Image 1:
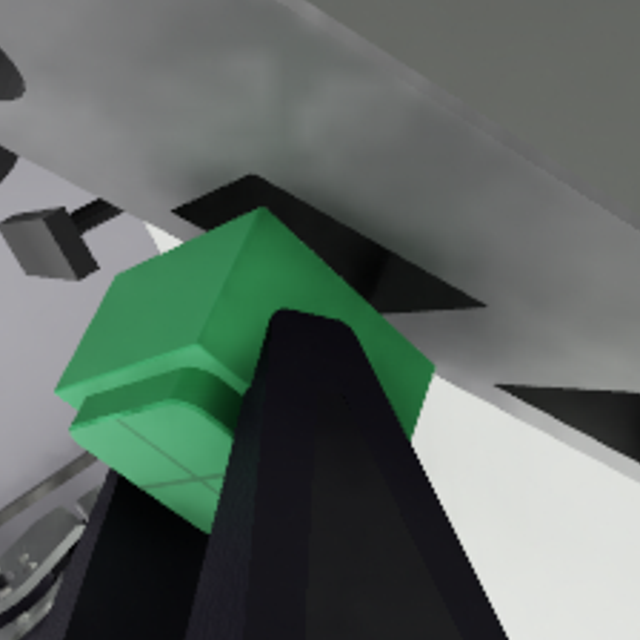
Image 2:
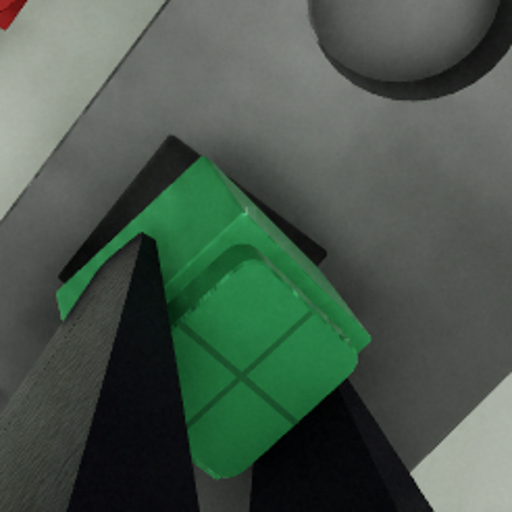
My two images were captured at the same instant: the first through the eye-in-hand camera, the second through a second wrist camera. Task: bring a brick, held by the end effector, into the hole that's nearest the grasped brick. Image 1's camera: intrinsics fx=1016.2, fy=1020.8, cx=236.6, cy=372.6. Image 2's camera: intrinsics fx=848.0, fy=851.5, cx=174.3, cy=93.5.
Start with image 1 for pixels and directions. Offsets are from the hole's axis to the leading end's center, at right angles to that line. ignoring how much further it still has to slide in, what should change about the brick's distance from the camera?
make it farther
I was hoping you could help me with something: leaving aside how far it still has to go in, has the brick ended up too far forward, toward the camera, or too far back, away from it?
forward
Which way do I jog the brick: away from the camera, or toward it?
away
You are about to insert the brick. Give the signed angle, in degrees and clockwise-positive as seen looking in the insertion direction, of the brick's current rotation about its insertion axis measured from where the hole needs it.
+11°
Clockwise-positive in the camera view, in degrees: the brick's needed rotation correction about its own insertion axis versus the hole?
-11°
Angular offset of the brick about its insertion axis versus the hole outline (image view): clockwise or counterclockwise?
clockwise
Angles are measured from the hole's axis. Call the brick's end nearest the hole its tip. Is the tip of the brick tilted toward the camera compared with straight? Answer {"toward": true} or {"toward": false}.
{"toward": false}
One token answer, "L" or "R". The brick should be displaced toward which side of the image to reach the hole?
R
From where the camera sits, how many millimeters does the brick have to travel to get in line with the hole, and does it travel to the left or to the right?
2.3 mm, to the right
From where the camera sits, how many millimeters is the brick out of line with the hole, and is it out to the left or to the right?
2.3 mm, to the left
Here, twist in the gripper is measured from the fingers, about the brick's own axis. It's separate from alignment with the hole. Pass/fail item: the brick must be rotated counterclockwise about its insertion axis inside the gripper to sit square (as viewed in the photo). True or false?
True
